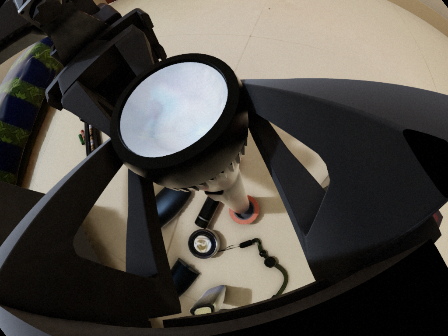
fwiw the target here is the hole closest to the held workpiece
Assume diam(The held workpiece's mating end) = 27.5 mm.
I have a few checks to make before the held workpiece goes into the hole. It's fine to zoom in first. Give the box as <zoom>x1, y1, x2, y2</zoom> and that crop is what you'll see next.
<zoom>190, 170, 290, 270</zoom>
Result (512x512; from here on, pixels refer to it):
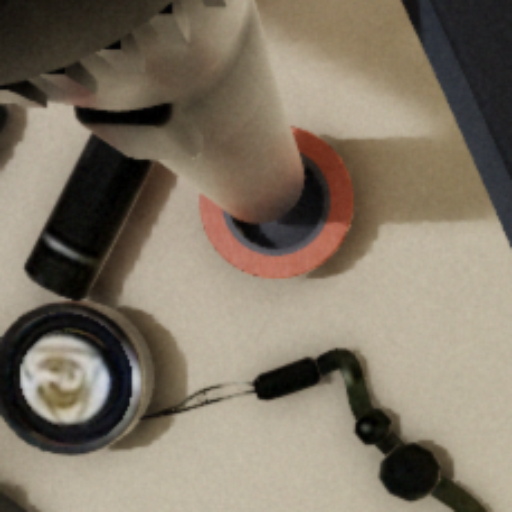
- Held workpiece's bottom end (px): (258,177)
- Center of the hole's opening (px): (275,201)
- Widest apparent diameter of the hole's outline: 96 px
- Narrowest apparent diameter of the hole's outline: 94 px
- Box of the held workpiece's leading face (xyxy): [212, 132, 304, 223]
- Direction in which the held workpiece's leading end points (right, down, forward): [0.17, 0.31, 0.94]
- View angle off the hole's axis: 6 degrees
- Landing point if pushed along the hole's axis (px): (259,179)
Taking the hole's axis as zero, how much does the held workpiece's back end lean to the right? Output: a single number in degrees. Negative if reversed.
0
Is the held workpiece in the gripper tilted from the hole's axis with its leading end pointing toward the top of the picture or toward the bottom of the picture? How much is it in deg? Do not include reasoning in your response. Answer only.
2 degrees down
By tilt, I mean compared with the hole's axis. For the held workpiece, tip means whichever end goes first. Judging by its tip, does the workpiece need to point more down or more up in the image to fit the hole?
up
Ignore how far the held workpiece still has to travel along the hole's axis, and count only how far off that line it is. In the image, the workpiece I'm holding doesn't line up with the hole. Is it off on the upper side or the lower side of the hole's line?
upper
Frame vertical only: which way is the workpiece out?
Toward the top
